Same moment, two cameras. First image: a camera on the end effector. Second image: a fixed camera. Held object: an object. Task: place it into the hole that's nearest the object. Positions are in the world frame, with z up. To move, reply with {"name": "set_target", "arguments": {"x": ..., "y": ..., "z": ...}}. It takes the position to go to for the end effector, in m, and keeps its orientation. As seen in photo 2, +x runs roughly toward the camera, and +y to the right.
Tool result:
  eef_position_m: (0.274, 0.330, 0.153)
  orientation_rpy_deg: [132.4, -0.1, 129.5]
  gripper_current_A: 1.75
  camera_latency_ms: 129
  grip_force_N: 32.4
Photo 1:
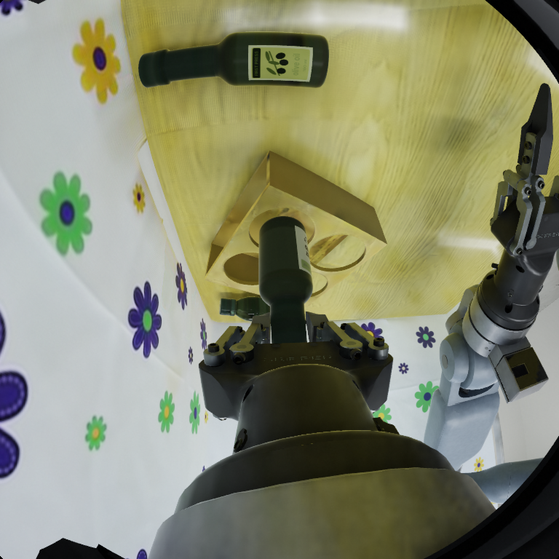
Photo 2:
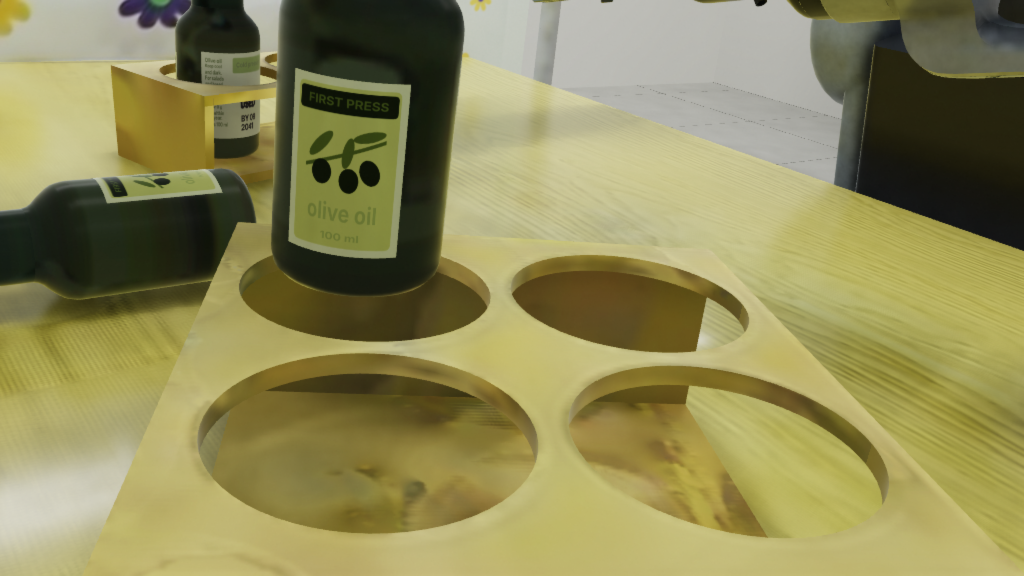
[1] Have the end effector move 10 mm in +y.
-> {"name": "set_target", "arguments": {"x": 0.274, "y": 0.340, "z": 0.153}}
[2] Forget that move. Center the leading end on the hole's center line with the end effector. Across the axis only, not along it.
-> {"name": "set_target", "arguments": {"x": 0.279, "y": 0.334, "z": 0.153}}
